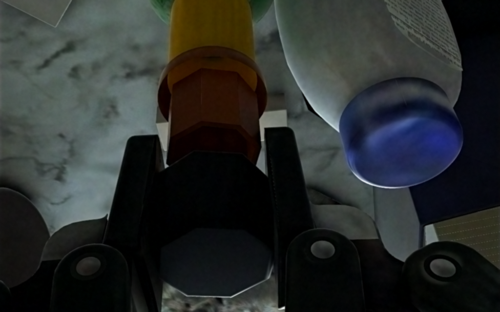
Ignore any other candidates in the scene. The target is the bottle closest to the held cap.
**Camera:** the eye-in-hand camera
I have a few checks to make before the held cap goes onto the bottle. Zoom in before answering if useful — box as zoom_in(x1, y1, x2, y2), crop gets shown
zoom_in(60, 70, 280, 290)
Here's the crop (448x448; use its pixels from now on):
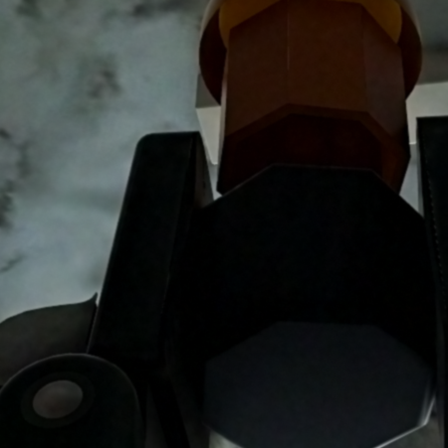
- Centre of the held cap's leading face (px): [311, 241]
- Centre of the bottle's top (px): [312, 173]
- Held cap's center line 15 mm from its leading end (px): [313, 344]
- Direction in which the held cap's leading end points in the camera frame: [-0.06, -0.67, 0.74]
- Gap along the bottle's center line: 4 mm
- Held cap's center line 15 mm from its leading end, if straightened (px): [312, 351]
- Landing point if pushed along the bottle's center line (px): [310, 213]

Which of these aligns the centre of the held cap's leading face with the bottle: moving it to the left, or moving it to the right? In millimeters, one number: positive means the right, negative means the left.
0

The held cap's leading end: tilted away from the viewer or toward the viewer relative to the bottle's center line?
Away

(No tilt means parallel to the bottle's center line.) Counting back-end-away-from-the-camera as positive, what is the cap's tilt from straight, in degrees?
-4 degrees

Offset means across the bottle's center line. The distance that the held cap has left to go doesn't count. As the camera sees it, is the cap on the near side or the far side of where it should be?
the far side

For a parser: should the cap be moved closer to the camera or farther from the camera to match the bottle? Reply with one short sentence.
It should be moved closer to the camera.
